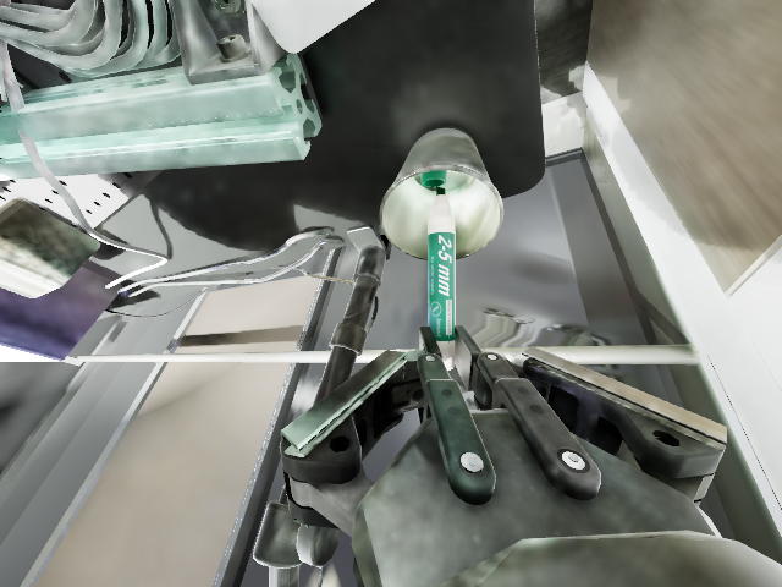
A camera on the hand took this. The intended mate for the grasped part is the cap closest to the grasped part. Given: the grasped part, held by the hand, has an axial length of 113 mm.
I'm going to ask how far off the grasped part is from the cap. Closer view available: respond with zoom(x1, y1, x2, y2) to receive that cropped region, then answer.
zoom(380, 130, 510, 260)
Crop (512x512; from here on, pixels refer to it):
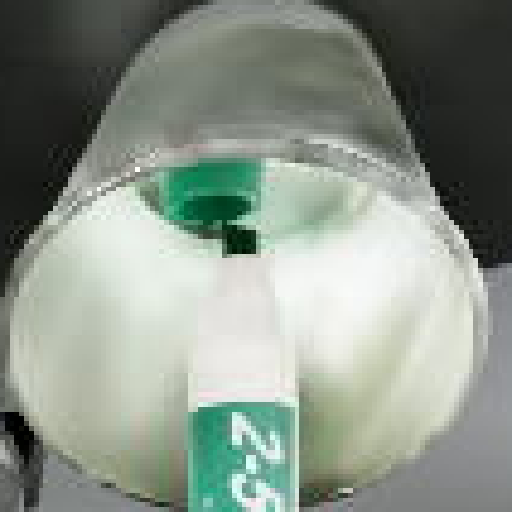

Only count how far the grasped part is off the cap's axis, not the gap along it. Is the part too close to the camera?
Yes.

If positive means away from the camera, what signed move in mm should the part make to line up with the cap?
+3.9 mm

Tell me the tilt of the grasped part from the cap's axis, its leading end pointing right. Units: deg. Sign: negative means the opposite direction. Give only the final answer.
-0.7
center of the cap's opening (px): [213, 208]
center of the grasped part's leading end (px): [237, 222]
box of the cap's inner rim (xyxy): [175, 193, 252, 223]
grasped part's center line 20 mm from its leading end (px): [237, 346]
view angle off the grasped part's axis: 67.7 deg
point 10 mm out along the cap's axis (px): [213, 269]
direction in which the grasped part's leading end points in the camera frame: [0.00, -1.00, 0.02]
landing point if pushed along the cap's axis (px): [237, 197]
